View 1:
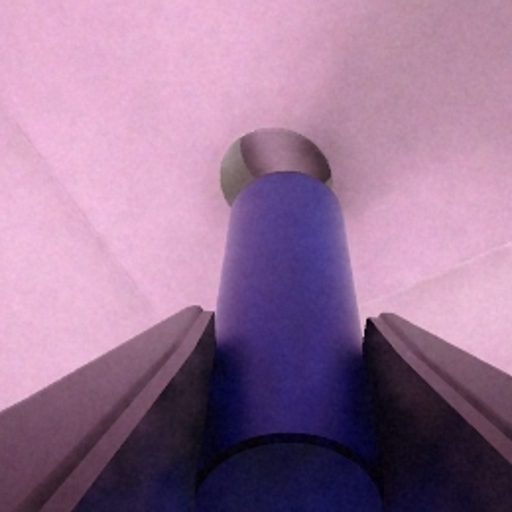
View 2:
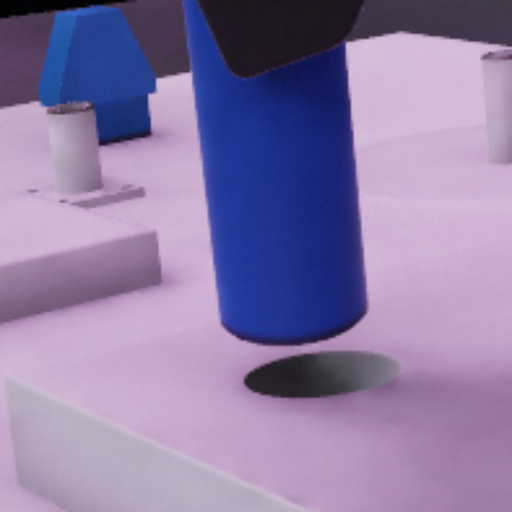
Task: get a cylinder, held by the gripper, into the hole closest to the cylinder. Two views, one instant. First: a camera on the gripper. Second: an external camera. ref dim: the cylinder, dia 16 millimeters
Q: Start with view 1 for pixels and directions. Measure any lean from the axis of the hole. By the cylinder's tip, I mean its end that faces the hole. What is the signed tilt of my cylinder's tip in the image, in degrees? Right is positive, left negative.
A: -9°

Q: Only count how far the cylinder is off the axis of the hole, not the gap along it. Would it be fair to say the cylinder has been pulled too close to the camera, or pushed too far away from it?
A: pushed

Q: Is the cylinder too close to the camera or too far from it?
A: Too far

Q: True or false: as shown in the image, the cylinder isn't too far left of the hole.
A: True

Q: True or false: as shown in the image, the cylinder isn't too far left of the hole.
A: True
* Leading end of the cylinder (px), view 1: (286, 221)
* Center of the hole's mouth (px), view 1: (275, 181)
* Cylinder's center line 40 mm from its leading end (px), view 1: (288, 432)
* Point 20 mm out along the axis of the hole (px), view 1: (246, 249)
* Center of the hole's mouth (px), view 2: (322, 371)
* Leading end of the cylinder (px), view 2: (294, 315)
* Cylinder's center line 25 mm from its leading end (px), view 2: (272, 95)
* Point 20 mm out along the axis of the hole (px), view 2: (305, 192)
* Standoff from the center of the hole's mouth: 7 mm
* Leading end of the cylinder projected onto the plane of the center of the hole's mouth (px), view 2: (301, 381)
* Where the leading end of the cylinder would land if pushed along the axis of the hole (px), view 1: (294, 197)
